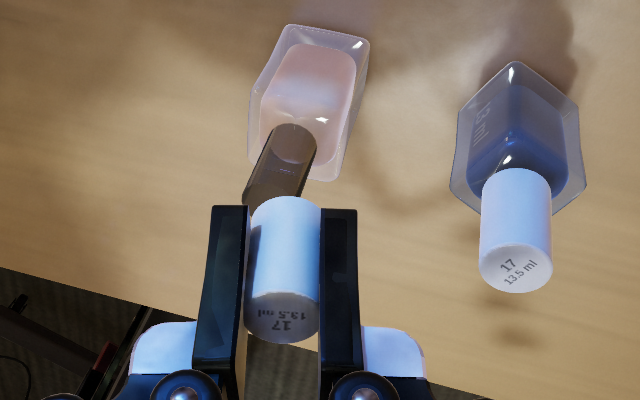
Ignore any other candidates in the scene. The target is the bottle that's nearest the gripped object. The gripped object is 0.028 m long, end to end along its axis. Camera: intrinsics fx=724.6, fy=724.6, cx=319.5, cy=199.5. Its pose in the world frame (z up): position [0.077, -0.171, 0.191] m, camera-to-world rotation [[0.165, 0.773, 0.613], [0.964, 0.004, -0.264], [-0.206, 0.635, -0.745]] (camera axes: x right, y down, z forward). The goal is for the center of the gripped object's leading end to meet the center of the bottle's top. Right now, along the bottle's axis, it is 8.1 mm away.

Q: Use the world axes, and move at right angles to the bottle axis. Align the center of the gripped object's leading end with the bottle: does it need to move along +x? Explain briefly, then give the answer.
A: Move right ≈ -6.3 mm, along [0.46, 0.89, 0.00]
Move to the far side ≈ 4.3 mm, along [0.89, -0.46, 0.00]
x: -6.3 × 0.46 + 4.3 × 0.89 = 0.9 mm
So: yes
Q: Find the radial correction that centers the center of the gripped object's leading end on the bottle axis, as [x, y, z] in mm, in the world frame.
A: [0.9, -7.5, 0.0]
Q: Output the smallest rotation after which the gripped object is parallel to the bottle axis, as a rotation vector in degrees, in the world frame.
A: [11, -2, 0]
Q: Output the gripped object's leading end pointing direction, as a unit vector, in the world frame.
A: [-0.03, -0.18, -0.98]
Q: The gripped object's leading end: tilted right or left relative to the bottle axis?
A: left
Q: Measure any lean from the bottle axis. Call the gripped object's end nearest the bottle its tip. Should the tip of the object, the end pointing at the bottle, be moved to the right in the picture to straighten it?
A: Yes
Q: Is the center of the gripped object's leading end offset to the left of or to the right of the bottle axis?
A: right
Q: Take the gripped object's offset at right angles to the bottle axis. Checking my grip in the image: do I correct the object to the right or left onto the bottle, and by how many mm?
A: Left, 6.3 mm
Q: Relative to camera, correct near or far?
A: Far
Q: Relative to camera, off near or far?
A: Near
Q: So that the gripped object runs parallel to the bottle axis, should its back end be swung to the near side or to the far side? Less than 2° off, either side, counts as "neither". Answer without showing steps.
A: far side
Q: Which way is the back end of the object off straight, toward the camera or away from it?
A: Toward the camera, by 4°.
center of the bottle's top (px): (268, 204)
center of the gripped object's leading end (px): (289, 224)
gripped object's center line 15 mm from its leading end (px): (285, 272)
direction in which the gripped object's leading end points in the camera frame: [0.02, -0.65, 0.76]
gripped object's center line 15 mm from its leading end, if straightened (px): (272, 271)
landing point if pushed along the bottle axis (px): (297, 201)
